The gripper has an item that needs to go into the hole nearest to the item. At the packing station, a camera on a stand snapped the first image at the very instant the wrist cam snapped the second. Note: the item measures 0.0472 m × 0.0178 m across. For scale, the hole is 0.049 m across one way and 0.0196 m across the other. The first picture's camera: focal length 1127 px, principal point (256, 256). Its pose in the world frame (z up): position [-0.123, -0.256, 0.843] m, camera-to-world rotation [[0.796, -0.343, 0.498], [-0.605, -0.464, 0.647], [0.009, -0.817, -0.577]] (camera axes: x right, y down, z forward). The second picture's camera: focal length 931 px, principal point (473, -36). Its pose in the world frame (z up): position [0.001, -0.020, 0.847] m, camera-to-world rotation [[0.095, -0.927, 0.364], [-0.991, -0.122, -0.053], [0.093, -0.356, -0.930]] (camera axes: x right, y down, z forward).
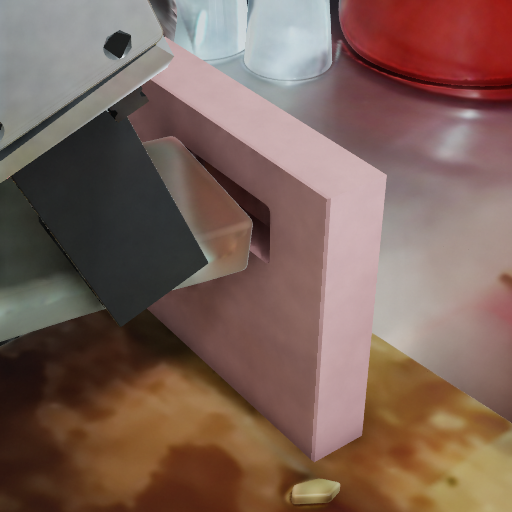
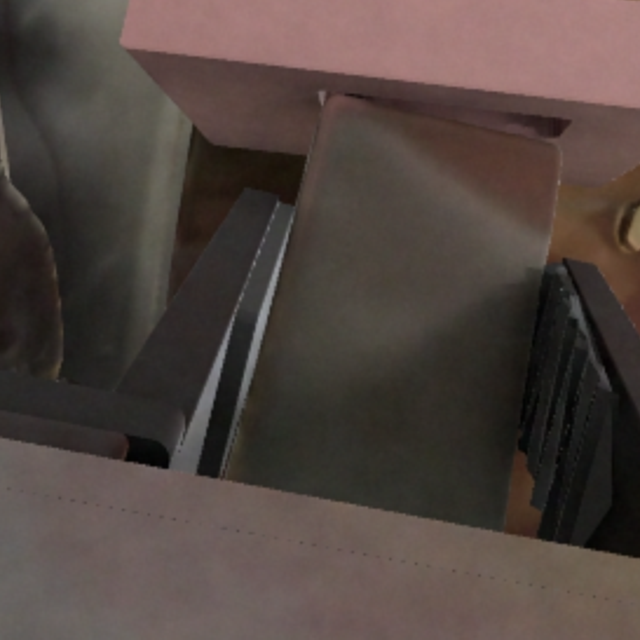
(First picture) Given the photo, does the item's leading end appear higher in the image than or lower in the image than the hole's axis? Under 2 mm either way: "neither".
neither
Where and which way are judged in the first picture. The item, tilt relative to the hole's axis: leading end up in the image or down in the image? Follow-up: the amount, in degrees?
6 degrees down
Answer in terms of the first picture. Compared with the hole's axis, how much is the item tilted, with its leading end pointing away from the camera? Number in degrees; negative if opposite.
-2
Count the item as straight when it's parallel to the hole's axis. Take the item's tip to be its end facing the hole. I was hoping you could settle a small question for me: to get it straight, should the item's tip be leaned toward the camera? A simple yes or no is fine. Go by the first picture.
No
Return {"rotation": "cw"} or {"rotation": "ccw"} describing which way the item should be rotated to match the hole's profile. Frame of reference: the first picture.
{"rotation": "ccw"}
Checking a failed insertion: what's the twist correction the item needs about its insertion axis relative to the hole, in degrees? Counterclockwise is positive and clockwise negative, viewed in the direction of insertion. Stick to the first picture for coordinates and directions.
7°
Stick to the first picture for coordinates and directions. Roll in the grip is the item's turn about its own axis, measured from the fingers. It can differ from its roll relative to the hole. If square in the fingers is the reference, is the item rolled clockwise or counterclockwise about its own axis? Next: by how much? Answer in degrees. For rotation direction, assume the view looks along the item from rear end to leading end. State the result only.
3 degrees clockwise
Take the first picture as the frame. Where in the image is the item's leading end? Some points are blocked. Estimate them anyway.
(212, 200)
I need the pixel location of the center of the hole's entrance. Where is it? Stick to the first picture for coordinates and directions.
(219, 199)
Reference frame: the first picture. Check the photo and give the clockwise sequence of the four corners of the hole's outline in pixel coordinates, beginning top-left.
(172, 136), (270, 208), (269, 265), (173, 191)
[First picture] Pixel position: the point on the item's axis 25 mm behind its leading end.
(136, 220)
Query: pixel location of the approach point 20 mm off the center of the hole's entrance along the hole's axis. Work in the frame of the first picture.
(162, 221)
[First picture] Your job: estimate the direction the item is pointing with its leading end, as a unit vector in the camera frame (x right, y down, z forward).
[0.85, -0.25, 0.47]
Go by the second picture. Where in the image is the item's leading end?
(442, 125)
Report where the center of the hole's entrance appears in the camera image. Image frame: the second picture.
(444, 115)
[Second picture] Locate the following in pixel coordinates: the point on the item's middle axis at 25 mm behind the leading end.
(415, 255)
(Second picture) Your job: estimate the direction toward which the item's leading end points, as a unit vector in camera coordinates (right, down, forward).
[0.18, -0.89, 0.42]
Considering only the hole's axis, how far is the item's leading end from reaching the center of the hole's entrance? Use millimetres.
2.2 mm
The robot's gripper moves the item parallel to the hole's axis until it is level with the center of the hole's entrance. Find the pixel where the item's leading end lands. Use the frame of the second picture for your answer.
(443, 115)
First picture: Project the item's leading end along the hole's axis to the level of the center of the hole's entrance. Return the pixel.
(218, 197)
